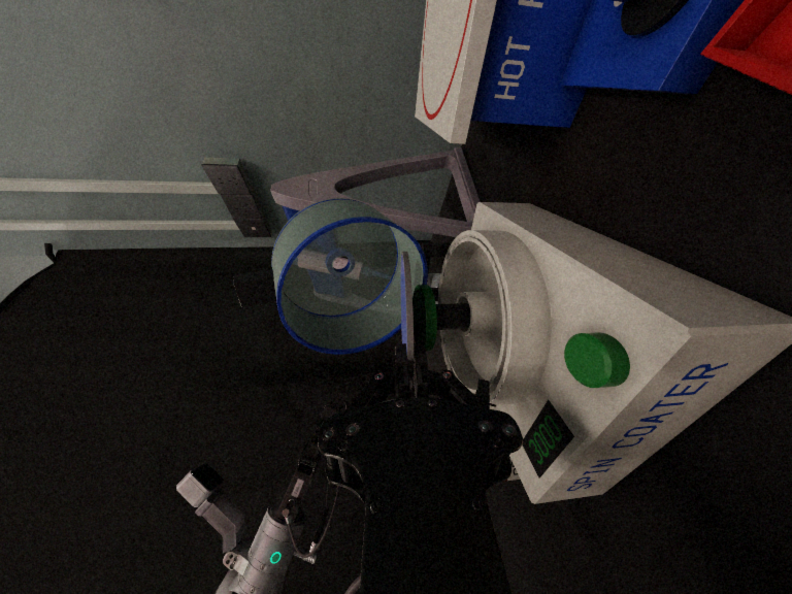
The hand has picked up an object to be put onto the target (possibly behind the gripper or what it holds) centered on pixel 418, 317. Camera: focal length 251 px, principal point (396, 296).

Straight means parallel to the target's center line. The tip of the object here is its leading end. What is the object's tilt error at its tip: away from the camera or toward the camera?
The tip is off by 7° toward the camera.
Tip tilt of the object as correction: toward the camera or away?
As correction, the tip should be tilted 7° away from the camera.
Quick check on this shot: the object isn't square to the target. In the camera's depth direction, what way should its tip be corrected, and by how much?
Away from the camera, 7°
